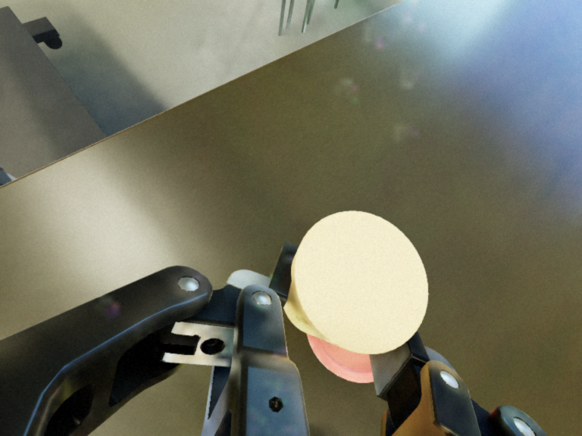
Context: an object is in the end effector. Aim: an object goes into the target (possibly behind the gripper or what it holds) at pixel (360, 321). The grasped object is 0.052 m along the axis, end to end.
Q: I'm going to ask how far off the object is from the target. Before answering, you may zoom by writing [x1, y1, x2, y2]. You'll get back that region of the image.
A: [170, 166, 440, 436]
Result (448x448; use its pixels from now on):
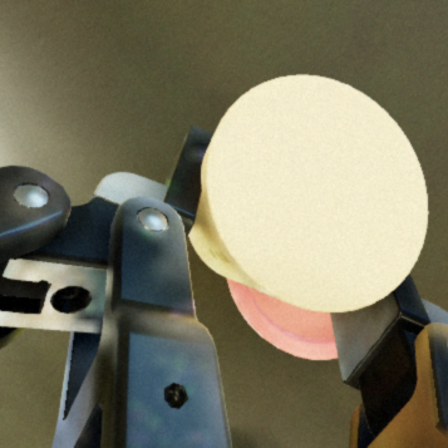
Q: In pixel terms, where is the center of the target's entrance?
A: (316, 258)
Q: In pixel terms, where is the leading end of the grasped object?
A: (246, 214)
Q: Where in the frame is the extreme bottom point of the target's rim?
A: (329, 343)
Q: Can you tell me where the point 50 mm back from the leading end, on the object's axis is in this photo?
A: (316, 183)
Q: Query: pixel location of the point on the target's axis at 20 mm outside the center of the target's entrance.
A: (346, 259)
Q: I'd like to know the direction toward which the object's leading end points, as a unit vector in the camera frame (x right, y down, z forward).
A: [-0.19, 0.38, 0.91]
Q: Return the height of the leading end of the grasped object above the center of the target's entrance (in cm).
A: 0.31 cm
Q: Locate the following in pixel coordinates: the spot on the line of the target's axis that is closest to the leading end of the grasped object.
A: (320, 258)
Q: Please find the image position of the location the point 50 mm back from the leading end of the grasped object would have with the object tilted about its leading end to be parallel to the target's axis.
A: (310, 195)
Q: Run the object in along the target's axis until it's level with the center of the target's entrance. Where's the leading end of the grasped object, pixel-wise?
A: (243, 215)
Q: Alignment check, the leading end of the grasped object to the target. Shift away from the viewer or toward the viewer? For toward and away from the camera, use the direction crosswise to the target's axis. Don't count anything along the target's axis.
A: away
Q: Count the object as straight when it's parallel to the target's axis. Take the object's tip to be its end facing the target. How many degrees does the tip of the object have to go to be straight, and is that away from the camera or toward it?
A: 2°, away from the camera
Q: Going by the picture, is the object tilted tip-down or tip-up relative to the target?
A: tip-down
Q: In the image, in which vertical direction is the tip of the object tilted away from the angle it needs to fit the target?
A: Down
